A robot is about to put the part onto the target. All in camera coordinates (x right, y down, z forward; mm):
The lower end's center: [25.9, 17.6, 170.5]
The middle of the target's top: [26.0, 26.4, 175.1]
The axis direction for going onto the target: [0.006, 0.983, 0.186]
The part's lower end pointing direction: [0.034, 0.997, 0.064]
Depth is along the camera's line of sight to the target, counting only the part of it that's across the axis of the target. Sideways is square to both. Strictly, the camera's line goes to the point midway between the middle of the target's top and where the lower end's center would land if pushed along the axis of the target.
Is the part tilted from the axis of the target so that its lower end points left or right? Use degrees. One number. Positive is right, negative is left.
3

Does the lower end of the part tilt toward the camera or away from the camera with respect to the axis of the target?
toward

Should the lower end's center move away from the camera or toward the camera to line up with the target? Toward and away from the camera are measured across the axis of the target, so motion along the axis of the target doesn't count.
away
